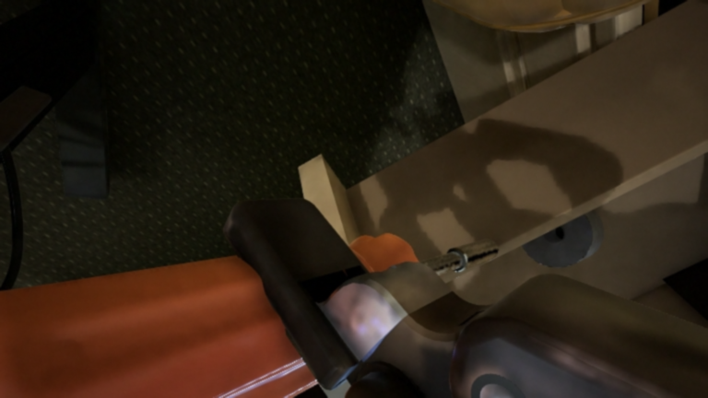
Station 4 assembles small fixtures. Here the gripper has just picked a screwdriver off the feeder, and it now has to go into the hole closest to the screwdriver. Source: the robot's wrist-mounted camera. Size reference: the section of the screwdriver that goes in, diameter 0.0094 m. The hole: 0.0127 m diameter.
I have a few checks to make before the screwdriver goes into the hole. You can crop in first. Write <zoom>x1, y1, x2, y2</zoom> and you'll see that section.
<zoom>470, 180, 600, 310</zoom>
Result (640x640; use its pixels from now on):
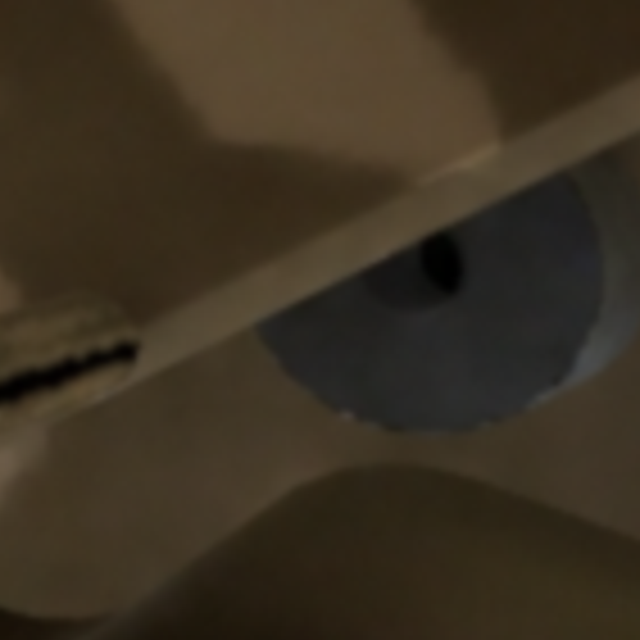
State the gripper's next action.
Move the screwdriver 1.3 mm right. Then guide it straight in.
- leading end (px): (130, 327)
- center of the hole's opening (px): (409, 265)
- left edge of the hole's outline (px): (359, 263)
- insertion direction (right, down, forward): [0.65, 0.01, 0.76]
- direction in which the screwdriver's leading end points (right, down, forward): [0.63, -0.02, 0.77]
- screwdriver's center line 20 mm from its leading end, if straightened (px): (46, 345)
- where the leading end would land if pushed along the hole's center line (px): (398, 270)
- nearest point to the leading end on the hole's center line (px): (144, 321)
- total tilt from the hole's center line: 2.5 deg
